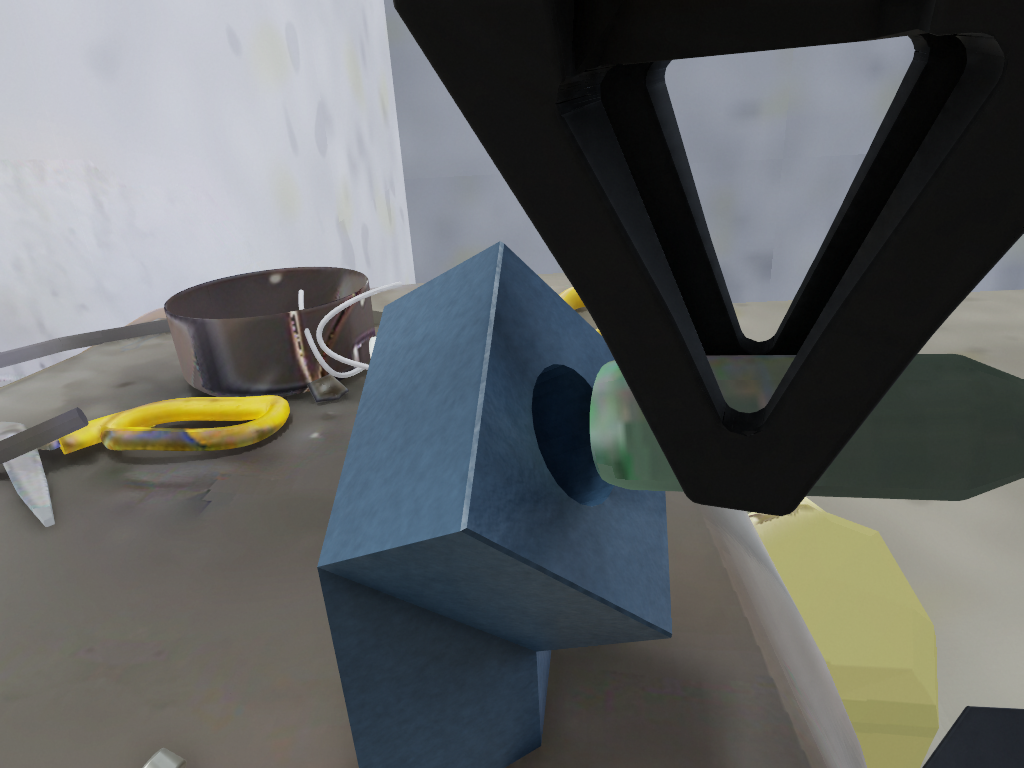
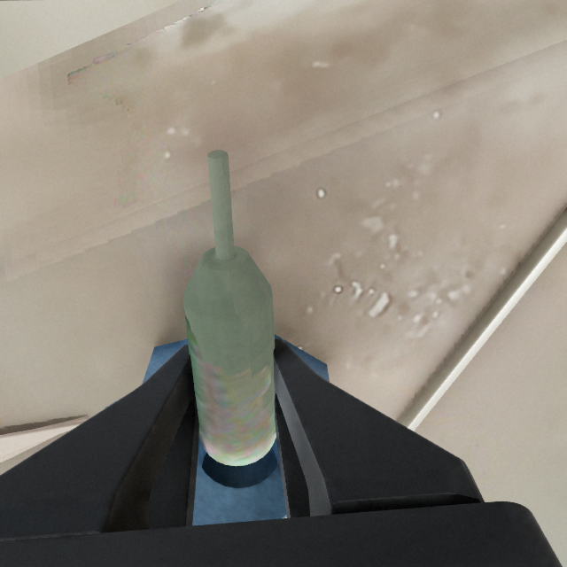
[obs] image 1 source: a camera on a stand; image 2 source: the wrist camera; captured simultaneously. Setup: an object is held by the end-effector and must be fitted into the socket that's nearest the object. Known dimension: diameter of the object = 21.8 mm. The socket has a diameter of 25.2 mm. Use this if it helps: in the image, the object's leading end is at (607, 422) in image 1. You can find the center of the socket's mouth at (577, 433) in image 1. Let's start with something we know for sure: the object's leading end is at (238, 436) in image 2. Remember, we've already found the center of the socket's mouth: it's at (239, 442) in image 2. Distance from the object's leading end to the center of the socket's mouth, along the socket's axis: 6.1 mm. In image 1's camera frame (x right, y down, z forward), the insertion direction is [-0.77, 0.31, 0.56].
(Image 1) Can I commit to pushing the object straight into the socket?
Not yet. Swing the object's tail end 18 deg toward the top of the picture and 10 deg toward the viewer, pivoting on its leading end. Then push it straight in.
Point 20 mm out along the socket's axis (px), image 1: (682, 399)
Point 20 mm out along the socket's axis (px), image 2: (239, 417)
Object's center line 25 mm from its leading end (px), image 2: (234, 371)
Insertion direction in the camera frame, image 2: [-0.07, 0.56, 0.82]
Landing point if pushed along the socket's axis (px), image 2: (239, 443)
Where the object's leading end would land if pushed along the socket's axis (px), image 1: (577, 431)
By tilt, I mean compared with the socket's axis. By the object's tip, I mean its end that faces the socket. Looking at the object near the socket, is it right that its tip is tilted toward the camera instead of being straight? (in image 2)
Yes
